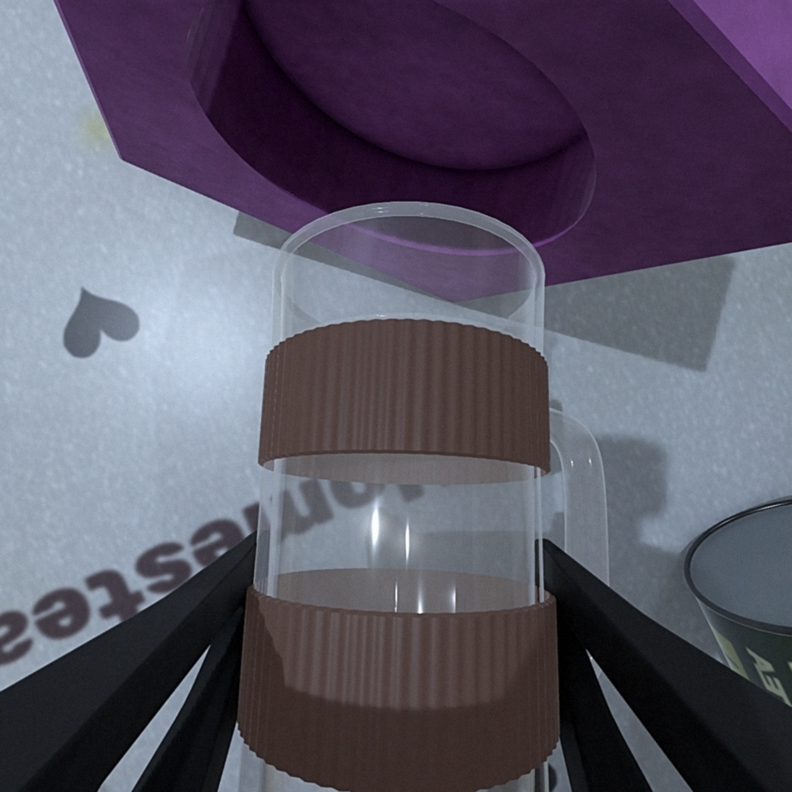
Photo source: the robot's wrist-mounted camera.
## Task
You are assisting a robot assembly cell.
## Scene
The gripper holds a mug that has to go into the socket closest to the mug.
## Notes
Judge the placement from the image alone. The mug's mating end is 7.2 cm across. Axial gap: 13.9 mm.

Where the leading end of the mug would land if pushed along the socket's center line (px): (421, 243)
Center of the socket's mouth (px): (391, 170)
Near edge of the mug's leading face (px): (431, 199)
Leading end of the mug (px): (407, 291)
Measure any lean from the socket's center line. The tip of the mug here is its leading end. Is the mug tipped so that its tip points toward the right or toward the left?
Its tip points toward the left.
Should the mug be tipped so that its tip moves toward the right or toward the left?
Its tip should move toward the right.
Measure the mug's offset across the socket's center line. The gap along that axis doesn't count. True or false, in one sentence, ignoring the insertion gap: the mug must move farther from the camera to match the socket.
False, it must not move farther from the camera.
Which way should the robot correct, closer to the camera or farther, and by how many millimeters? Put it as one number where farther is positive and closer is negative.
-32.2 mm
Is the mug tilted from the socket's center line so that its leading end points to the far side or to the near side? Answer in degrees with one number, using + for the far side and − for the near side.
16
